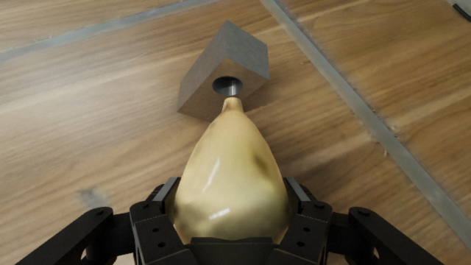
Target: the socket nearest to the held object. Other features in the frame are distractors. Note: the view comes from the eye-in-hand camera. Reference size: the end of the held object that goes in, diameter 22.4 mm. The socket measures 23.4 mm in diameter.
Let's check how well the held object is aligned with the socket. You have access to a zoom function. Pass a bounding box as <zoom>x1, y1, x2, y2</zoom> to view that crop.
<zoom>110, 60, 300, 250</zoom>
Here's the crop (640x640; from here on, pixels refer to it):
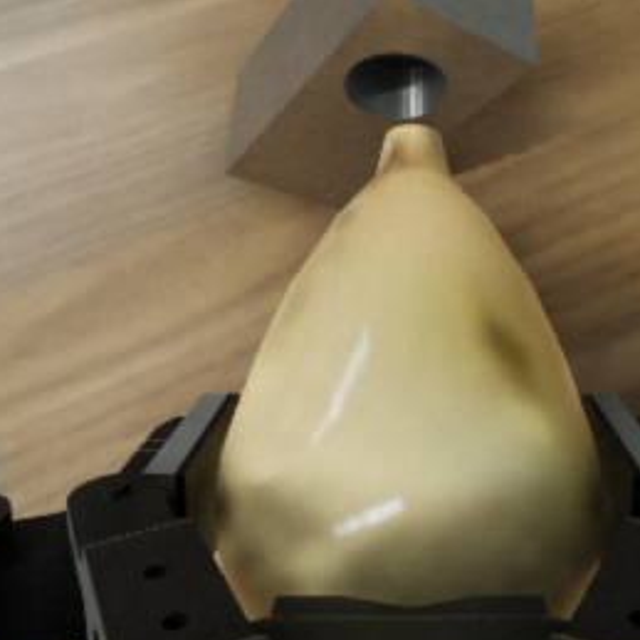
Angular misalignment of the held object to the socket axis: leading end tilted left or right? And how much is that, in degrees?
0.0°
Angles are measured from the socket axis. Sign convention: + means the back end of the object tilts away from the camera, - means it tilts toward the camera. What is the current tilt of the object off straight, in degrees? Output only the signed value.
+7.6
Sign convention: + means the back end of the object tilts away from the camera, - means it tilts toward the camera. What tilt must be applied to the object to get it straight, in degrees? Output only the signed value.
-7.6
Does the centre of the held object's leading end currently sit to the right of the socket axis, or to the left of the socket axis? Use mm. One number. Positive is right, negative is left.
3.9
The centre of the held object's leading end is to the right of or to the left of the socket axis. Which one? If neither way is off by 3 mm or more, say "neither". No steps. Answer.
Right
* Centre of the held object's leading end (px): (413, 133)
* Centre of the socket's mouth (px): (396, 88)
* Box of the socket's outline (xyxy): [344, 53, 448, 118]
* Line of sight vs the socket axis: 52.2°
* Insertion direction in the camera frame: [0.00, -0.90, 0.43]
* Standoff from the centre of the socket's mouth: 12.2 mm
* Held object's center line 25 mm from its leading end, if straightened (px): (412, 237)
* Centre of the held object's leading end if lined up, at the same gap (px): (395, 133)
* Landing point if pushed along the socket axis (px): (413, 88)
